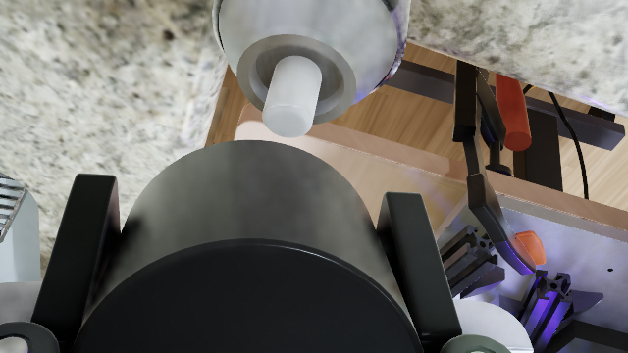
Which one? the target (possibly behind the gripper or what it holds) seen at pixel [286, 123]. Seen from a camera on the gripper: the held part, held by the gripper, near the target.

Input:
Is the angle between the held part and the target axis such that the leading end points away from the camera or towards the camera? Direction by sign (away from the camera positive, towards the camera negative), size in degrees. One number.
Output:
34
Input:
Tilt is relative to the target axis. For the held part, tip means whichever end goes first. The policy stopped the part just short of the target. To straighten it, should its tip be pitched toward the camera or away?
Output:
Its tip should be pitched toward the camera.
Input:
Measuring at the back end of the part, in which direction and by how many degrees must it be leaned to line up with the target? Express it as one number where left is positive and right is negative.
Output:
+6°
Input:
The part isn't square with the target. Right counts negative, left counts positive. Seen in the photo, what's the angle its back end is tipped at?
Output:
-6°
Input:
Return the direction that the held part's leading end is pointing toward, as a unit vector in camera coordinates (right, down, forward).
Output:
[-0.08, -0.32, 0.94]
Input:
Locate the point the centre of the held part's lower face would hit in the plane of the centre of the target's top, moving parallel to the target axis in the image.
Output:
[285, 123]
